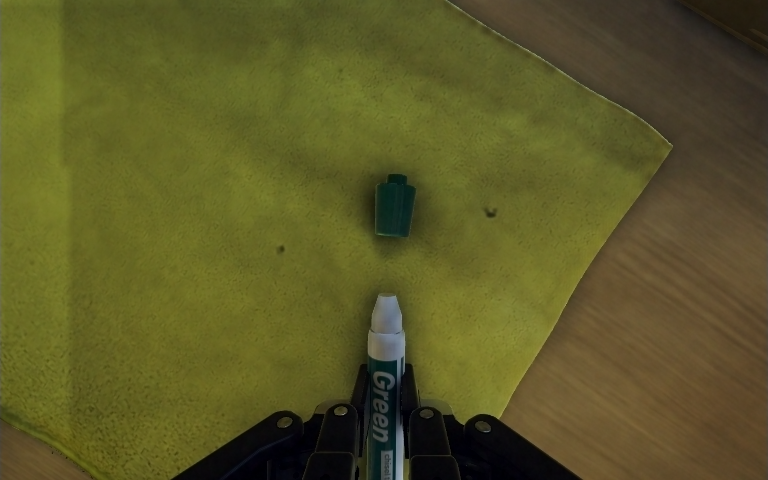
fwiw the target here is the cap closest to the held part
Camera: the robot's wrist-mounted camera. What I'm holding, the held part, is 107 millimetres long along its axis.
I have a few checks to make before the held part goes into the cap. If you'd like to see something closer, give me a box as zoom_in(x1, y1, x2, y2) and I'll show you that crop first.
zoom_in(230, 180, 470, 420)
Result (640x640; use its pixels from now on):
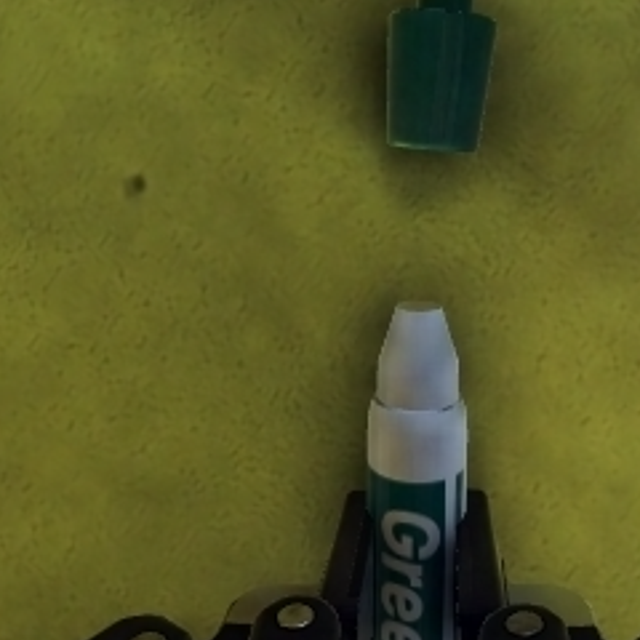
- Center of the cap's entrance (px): (432, 148)
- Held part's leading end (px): (418, 305)
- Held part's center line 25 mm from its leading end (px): (417, 443)
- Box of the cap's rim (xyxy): [391, 145, 474, 152]
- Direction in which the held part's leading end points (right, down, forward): [0.01, -1.00, -0.05]
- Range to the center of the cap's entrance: 12.8 cm
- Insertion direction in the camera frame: [0.08, -1.00, -0.04]
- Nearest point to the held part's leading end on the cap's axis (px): (419, 305)
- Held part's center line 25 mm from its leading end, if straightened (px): (407, 443)
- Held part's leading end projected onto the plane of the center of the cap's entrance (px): (432, 148)
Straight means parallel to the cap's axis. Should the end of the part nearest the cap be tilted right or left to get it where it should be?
right
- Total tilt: 4°
